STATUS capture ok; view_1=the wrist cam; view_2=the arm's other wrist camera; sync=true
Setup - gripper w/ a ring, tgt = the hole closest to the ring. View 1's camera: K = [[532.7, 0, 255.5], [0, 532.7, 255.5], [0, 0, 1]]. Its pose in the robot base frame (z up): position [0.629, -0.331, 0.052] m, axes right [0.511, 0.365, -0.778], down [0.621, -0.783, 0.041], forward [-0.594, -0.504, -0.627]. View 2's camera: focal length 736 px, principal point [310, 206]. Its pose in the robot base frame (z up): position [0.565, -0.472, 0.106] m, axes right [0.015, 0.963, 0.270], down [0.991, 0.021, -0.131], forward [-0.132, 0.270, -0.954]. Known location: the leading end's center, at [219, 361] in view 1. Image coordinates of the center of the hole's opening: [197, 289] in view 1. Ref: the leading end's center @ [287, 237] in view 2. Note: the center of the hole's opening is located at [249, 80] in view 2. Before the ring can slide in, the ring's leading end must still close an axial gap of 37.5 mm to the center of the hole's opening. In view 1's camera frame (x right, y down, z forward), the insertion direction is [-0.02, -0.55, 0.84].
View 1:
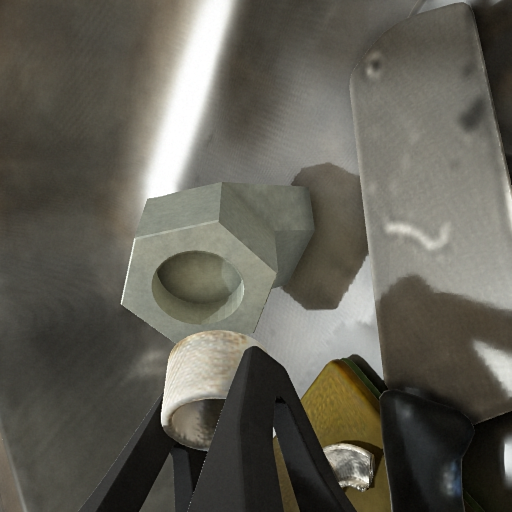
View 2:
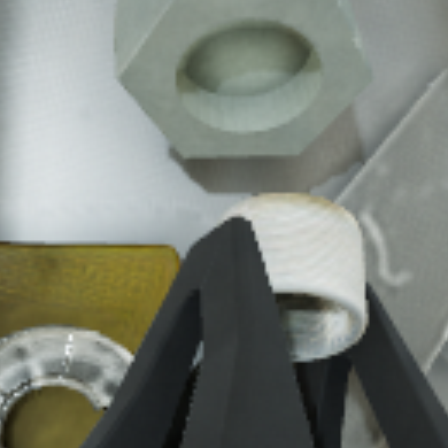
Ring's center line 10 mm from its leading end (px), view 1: [218, 391]
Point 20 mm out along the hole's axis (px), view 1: [193, 326]
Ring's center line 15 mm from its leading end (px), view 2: [286, 303]
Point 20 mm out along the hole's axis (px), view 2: [260, 145]
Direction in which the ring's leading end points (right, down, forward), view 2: [0.00, -0.79, 0.61]
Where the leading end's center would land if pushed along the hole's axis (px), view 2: [265, 107]
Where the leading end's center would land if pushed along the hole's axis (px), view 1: [223, 285]

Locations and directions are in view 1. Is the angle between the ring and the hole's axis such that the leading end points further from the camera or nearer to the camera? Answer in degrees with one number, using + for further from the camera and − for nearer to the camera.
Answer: -8.8

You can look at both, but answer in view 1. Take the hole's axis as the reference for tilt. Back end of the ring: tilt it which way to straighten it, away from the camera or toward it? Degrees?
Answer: Toward the camera, 8.8°

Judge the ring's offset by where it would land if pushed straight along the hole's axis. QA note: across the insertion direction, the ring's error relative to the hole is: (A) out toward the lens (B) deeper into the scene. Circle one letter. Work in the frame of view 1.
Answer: A

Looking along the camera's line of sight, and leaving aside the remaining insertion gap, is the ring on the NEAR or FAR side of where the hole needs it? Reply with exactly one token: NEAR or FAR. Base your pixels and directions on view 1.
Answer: NEAR

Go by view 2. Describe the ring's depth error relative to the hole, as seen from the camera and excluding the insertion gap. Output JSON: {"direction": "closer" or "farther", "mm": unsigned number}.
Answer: {"direction": "farther", "mm": 8.9}

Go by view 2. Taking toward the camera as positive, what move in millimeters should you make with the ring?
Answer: 8.9 mm
